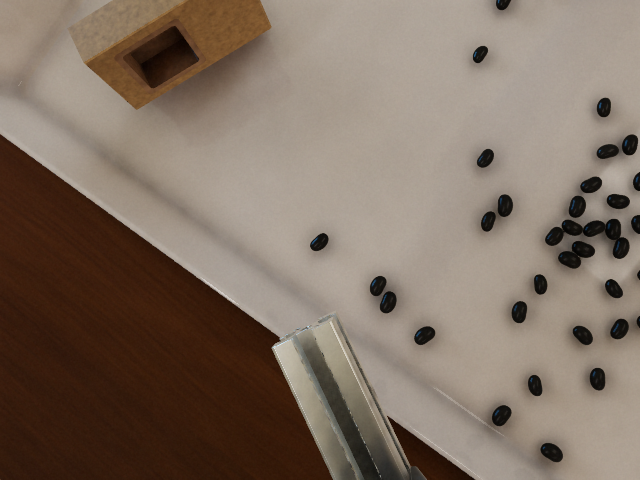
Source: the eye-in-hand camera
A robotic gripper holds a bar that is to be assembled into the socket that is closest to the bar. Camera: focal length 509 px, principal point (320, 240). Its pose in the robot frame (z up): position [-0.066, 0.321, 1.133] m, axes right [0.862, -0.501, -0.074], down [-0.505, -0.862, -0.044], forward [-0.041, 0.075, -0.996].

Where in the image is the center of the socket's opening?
(162, 59)
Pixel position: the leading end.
(305, 328)
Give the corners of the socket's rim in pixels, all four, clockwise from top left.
(121, 57), (174, 24), (200, 60), (152, 89)
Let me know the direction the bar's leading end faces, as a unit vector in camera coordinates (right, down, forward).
[-0.43, -0.90, 0.03]
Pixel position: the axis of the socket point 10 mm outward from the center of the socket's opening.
(172, 78)
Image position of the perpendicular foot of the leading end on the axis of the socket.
(306, 331)
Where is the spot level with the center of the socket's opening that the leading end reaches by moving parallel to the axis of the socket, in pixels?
(156, 45)
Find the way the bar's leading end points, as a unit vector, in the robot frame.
[0.08, 1.00, 0.04]
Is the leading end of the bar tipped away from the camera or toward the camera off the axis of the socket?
toward
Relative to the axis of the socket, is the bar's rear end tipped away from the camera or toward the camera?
away
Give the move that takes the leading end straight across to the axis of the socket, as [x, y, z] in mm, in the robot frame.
[-1.3, -1.6, -7.4]
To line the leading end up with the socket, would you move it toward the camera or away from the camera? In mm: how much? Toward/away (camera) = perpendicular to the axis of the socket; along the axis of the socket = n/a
away, 7.7 mm
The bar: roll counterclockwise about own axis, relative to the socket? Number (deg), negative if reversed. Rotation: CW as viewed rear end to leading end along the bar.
+2
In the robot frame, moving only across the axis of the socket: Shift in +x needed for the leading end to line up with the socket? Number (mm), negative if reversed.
-1.3
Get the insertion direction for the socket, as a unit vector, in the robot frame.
[0.00, 0.98, -0.21]
